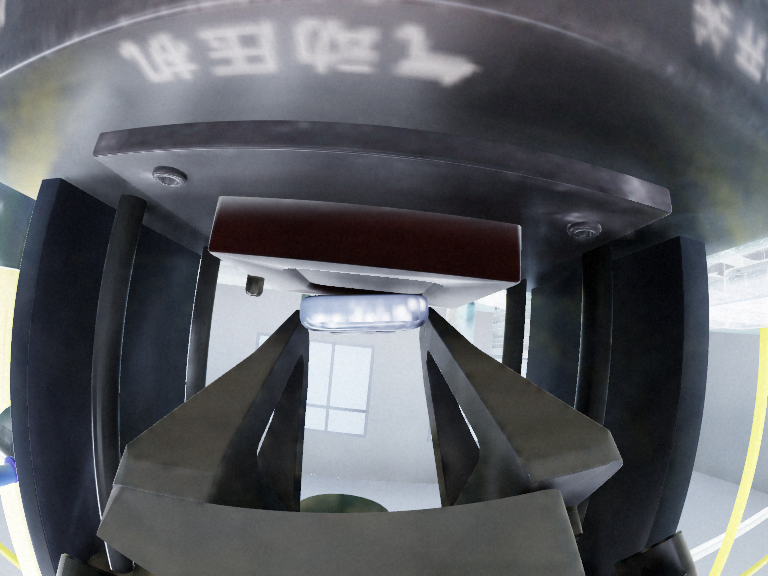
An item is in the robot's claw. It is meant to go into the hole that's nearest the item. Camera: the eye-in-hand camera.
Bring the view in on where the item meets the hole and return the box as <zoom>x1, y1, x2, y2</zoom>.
<zoom>230, 110, 530, 410</zoom>
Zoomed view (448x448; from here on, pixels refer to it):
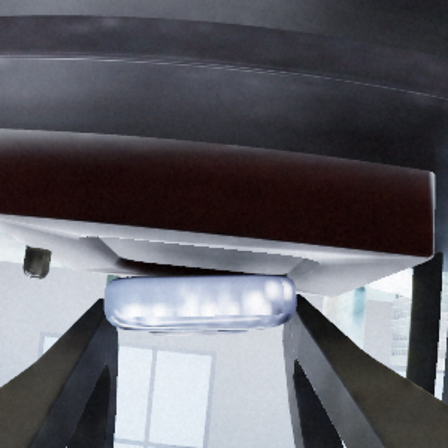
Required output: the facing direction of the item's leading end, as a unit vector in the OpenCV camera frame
[-0.03, -0.99, 0.12]
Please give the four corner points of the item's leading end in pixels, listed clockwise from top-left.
(98, 275), (302, 272), (266, 290), (124, 292)
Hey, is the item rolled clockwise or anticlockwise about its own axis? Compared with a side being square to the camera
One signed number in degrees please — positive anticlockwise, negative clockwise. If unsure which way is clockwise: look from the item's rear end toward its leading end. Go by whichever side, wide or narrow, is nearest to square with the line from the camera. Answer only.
-2
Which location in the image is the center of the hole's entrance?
(200, 266)
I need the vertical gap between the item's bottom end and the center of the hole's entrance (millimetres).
4.0 mm
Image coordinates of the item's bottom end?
(198, 284)
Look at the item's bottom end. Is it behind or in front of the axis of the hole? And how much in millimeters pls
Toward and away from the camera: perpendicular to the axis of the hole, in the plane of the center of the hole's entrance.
Unclear from this view: probably between 6.0 mm in front and 5.0 mm behind. I'd look again from closer, or from another side.
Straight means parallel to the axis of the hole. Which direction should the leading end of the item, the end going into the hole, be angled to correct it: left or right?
right
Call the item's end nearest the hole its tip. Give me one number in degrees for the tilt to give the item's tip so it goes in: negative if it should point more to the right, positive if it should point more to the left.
-7°
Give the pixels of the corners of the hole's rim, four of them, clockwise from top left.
(67, 233), (328, 259), (288, 288), (117, 270)
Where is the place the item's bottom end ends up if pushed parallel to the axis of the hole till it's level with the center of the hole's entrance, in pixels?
(200, 266)
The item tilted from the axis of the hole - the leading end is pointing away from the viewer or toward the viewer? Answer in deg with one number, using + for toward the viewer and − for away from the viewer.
1
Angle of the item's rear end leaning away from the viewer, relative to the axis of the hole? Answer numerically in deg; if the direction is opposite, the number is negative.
1
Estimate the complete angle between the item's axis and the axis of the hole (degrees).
7°
